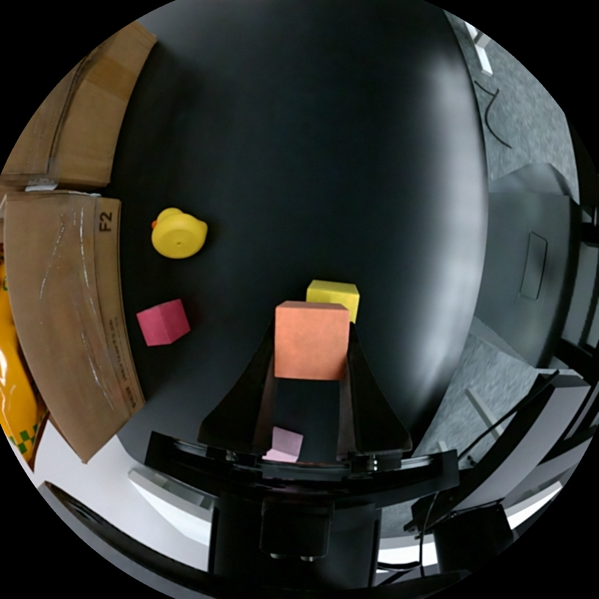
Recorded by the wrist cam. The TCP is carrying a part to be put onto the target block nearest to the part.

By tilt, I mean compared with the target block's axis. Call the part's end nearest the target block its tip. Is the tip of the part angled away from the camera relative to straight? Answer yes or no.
yes
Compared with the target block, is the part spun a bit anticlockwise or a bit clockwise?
anticlockwise
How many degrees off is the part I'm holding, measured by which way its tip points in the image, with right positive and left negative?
-4°
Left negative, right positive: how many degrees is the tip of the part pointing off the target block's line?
-4°
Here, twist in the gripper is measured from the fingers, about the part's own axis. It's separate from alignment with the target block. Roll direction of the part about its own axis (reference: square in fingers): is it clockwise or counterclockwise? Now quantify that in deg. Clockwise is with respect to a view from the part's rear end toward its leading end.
0°
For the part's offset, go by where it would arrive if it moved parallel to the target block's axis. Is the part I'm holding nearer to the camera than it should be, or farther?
It's farther than it should be.
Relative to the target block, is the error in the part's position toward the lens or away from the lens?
Away from the lens
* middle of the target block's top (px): (329, 316)
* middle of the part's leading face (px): (312, 330)
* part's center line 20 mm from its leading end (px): (311, 338)
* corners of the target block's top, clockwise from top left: (306, 287), (359, 294), (351, 342), (301, 336)
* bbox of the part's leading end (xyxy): [283, 300, 341, 357]
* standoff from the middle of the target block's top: 0.0137 m
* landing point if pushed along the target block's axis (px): (314, 322)
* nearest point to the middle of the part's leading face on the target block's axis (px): (329, 323)
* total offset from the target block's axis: 0.0115 m
